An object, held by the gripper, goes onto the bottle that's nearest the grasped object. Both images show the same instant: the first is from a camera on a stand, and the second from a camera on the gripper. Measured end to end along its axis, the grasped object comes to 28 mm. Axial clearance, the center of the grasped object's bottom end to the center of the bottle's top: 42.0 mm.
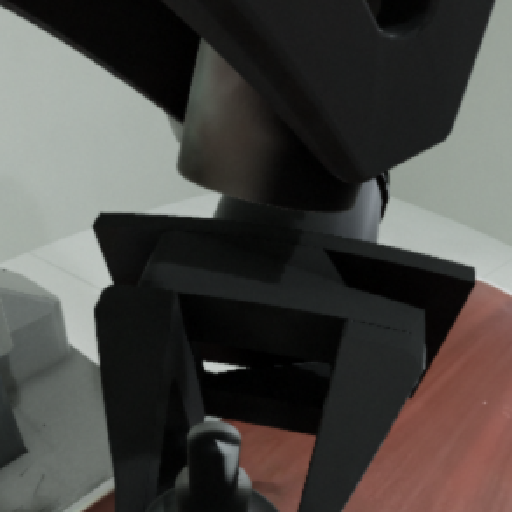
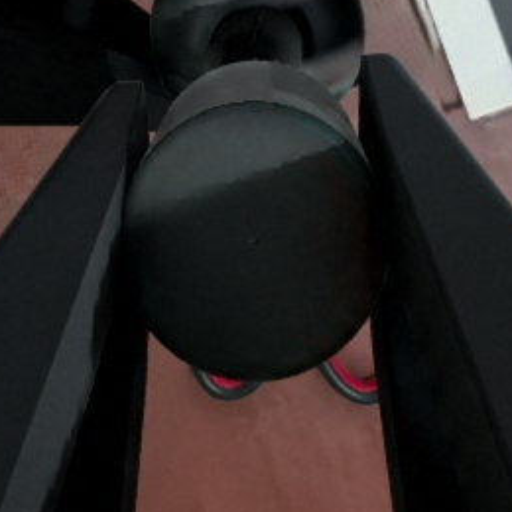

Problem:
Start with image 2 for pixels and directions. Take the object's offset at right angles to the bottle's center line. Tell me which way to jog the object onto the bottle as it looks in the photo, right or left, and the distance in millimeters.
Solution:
Left, 2.3 millimeters
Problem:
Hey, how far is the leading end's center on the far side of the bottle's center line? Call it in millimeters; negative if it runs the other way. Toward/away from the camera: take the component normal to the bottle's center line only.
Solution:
-5.0
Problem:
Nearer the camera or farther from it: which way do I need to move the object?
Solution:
Farther from it.
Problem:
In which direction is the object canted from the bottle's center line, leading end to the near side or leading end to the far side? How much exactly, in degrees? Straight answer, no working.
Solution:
9° to the far side
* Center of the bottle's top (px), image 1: [213, 438]
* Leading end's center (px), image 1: [266, 184]
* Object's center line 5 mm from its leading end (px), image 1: [276, 144]
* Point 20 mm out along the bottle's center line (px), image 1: [214, 335]
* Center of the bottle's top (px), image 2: [248, 89]
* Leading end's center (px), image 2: [256, 166]
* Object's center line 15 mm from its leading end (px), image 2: [255, 201]
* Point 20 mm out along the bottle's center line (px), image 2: [239, 138]
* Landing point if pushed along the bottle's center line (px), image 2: [271, 56]
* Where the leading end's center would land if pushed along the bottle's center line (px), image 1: [246, 441]
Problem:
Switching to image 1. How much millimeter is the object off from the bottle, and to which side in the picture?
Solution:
5.5 mm to the right
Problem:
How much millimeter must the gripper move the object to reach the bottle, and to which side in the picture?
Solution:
5.5 mm to the left
